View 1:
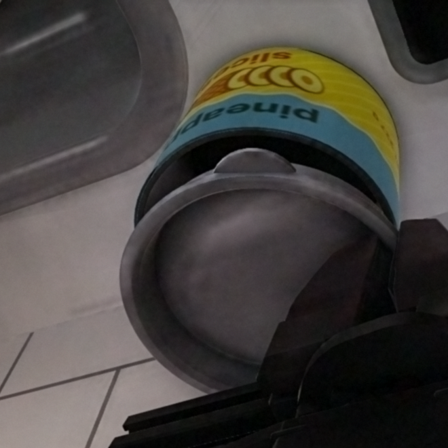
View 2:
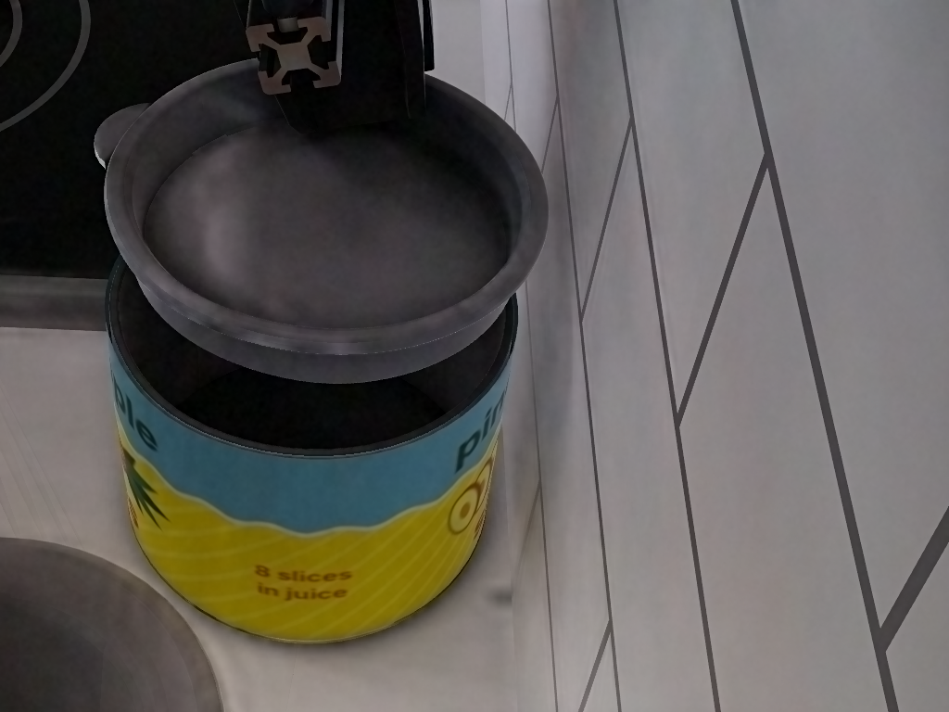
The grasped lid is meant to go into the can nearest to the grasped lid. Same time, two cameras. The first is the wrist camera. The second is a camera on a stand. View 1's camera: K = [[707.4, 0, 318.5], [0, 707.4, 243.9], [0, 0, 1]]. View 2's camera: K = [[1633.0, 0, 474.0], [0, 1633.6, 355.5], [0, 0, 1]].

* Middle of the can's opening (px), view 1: (265, 249)
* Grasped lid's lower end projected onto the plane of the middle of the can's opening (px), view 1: (280, 250)
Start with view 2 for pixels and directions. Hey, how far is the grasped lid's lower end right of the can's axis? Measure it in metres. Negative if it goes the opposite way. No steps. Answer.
0.0017
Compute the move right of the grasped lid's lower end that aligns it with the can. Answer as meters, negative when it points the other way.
-0.0017
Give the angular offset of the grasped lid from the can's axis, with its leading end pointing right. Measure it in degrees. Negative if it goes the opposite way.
-1
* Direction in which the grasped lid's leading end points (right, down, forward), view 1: [0.06, -0.58, 0.81]
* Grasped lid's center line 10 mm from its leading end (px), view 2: (329, 195)
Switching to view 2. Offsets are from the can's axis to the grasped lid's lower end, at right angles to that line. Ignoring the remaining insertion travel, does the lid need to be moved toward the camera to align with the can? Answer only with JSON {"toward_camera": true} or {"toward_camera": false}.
{"toward_camera": true}
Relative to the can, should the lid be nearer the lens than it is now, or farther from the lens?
Nearer
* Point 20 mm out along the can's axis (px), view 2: (316, 207)
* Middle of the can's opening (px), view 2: (314, 300)
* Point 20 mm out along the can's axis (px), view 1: (251, 302)
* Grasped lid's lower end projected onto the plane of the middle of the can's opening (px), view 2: (325, 285)
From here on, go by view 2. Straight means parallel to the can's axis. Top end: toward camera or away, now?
away
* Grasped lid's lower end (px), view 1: (275, 273)
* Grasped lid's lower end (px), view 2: (327, 244)
